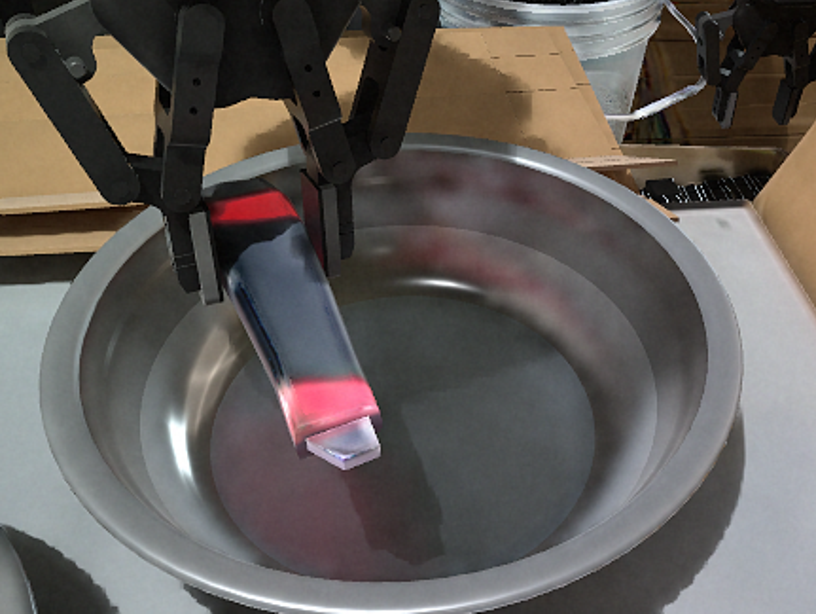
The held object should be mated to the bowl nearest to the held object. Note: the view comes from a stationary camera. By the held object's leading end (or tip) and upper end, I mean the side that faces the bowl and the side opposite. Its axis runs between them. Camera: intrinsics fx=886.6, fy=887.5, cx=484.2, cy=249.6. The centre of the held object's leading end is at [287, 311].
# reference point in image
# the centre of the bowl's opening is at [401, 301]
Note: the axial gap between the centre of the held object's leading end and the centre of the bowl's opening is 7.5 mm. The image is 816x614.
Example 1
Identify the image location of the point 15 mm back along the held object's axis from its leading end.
[282, 280]
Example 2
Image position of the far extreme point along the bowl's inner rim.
[375, 139]
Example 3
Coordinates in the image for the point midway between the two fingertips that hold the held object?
[266, 266]
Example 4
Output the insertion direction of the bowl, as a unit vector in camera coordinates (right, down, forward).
[-0.03, 0.79, 0.61]
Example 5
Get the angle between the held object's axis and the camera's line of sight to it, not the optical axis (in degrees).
48°
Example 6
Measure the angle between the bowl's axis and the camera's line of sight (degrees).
49°
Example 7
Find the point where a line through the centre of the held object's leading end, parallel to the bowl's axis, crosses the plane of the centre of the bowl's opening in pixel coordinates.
[289, 327]
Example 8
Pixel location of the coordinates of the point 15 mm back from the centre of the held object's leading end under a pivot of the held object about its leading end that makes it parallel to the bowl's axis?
[283, 280]
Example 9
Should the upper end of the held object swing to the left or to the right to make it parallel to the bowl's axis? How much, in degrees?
right, 1°
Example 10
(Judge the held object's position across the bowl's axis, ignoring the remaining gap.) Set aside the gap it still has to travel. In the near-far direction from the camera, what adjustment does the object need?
Move it farther from the camera.
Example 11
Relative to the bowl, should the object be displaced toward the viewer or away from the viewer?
Away from the viewer
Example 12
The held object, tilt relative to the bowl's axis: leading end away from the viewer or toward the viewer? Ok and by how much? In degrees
away, 1°
